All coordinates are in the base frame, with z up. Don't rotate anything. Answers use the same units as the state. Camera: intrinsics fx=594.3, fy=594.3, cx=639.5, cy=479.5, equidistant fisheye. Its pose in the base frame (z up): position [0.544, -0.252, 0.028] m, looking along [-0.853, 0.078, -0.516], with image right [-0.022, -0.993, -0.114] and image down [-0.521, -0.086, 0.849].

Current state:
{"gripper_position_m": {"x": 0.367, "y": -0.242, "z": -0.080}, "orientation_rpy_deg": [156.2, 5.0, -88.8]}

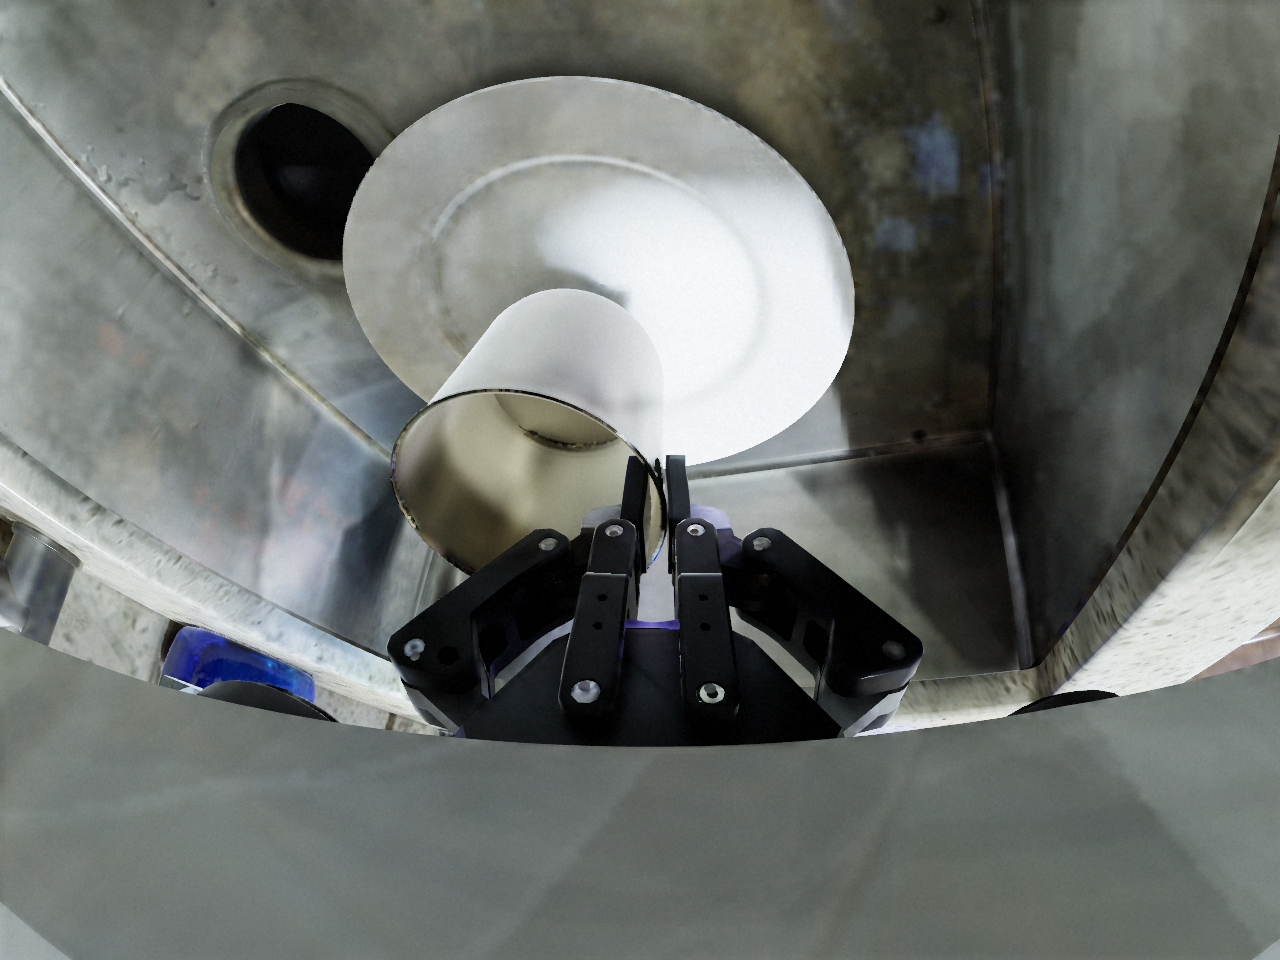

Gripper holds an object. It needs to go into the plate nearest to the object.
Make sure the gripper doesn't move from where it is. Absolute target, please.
{"x": 0.367, "y": -0.242, "z": -0.080}
